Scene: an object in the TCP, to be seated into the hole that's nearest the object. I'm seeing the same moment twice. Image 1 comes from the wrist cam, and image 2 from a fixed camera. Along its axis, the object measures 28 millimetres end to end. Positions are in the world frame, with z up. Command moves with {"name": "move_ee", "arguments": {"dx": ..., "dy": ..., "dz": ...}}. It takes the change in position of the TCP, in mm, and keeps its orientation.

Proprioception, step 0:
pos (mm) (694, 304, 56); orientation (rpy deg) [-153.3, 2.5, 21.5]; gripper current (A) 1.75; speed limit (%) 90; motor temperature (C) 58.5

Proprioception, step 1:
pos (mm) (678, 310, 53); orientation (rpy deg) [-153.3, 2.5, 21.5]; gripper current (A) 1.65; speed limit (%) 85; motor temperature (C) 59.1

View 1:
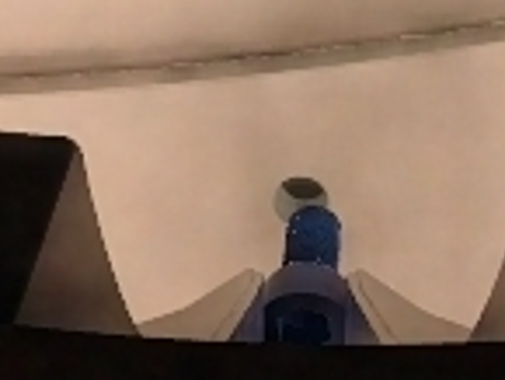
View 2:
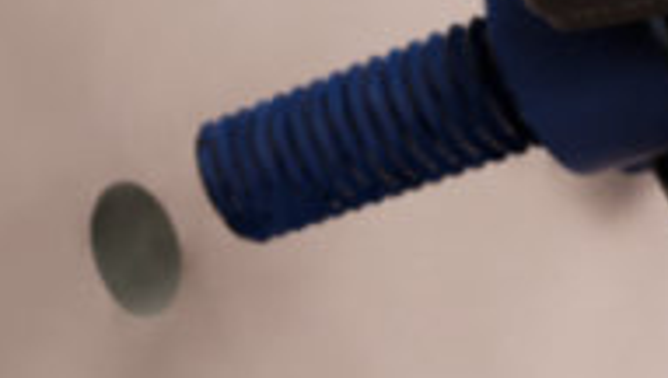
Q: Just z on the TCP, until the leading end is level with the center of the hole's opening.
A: {"name": "move_ee", "arguments": {"dx": 0, "dy": 0, "dz": -9}}
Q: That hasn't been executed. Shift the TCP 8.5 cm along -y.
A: {"name": "move_ee", "arguments": {"dx": 0, "dy": -85, "dz": 0}}
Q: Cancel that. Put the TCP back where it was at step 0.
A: {"name": "move_ee", "arguments": {"dx": 16, "dy": -6, "dz": 3}}
